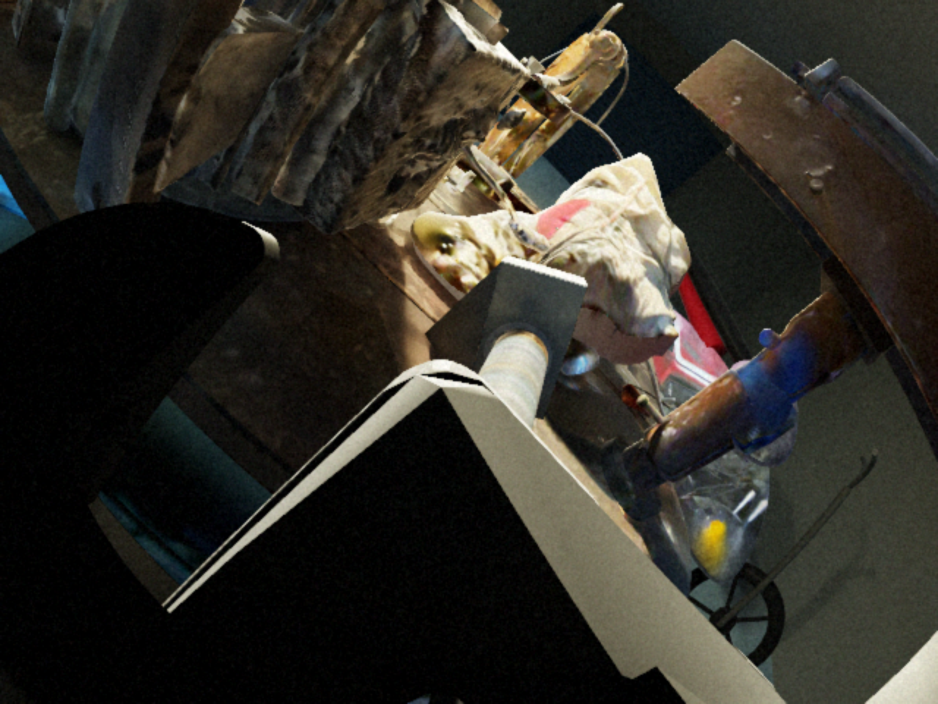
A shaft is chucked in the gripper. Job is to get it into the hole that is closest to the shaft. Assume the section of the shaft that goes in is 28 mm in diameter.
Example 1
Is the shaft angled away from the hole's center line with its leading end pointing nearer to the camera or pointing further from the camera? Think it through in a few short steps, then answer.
If it were straight, the shaft would be seen about 18° from end-on
It's seen about 21° from end-on
Its tail end leans 21 - 18 = 3° further from the camera, so its leading end points nearer to the camera
Answer: nearer

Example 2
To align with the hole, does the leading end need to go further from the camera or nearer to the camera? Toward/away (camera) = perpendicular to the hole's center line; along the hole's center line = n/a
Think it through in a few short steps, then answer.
Leading end at (520, 356), hole at (517, 355)
Gap along the axis ≈ 5.9 mm
Pushed straight in, it lands at (521, 353)
Its miss has a component of 3.3 px nearer to the camera
Scale that way ≈ 1.87 px/mm
Offset = 3.3 / 1.87 = 1.8 mm
Answer: further

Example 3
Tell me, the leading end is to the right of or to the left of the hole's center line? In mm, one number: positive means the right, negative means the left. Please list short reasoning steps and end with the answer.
Leading end at (520, 356), hole at (517, 355)
Gap along the axis ≈ 5.9 mm
Pushed straight in, it lands at (521, 353)
Its miss has a component of 2.6 px to the right
Scale that way ≈ 1.96 px/mm
Offset = 2.6 / 1.96 = 1.3 mm
Answer: 1.3
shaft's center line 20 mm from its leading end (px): (514, 371)
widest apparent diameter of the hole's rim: 56 px
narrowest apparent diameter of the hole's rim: 53 px
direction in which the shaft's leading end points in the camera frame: [0.24, -0.33, 0.91]
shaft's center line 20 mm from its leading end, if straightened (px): (516, 370)
